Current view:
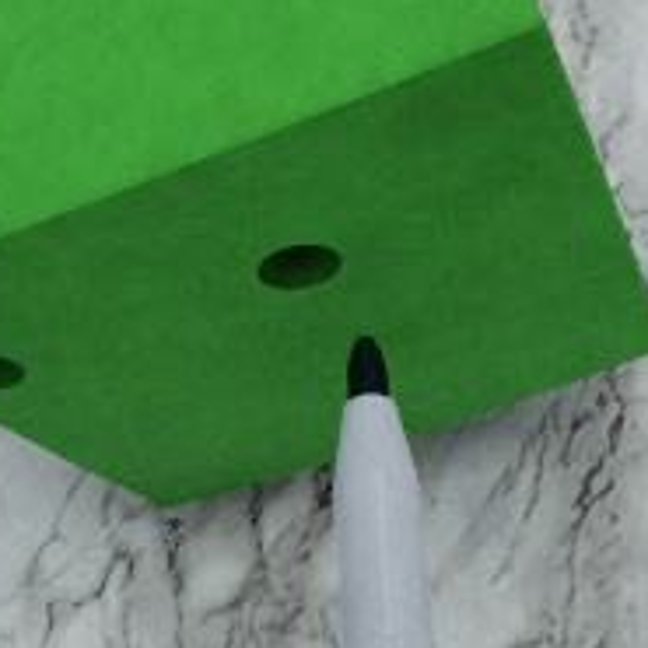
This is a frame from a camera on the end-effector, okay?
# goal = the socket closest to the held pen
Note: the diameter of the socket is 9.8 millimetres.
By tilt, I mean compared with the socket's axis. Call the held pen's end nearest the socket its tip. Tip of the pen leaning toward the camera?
No
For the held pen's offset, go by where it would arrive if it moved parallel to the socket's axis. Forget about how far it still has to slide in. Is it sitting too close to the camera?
No
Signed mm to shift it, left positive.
6 mm
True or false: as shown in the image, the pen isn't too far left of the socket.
True
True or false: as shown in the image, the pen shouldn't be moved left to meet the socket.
False
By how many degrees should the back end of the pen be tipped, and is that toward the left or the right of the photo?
7°, toward the right.
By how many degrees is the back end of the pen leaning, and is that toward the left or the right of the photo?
7°, toward the left.
